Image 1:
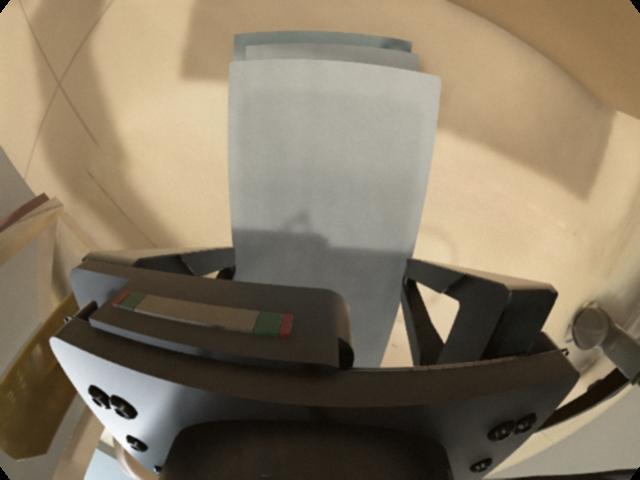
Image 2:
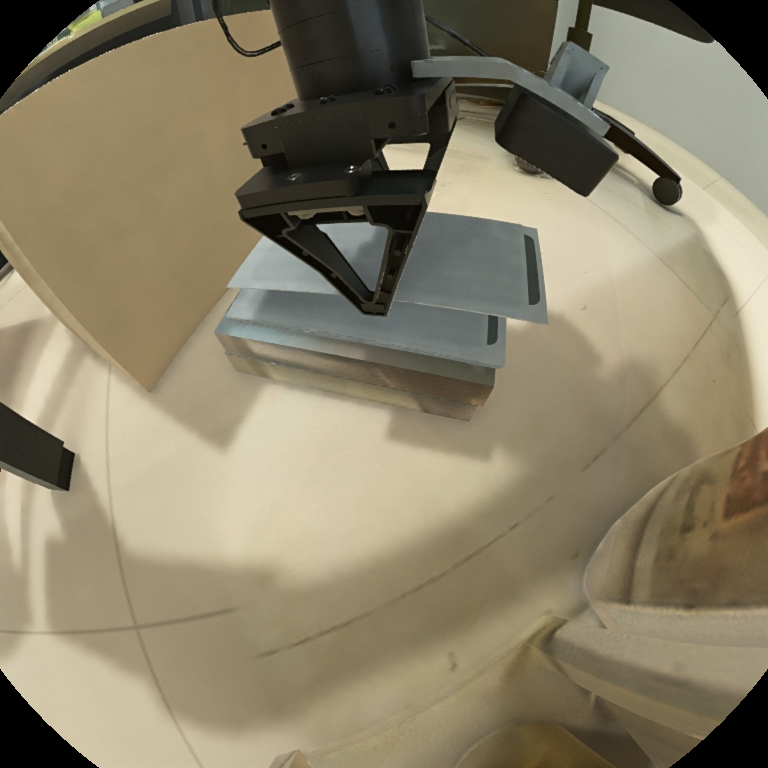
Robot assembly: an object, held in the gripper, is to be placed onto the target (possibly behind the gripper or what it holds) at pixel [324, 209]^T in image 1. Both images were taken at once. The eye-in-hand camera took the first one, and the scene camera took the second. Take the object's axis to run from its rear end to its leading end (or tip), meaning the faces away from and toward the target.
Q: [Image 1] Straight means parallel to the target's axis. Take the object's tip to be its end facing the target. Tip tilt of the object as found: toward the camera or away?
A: As found, the tip is tilted 5° away from the camera.
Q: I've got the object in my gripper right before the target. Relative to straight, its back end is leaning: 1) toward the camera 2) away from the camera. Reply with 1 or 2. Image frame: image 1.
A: 1
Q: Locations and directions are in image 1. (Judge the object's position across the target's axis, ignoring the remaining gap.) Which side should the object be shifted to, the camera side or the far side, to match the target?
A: The camera side, 14 mm.
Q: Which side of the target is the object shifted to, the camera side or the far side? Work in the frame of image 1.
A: The far side, 14 mm.
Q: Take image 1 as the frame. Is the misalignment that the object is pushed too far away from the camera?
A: Yes
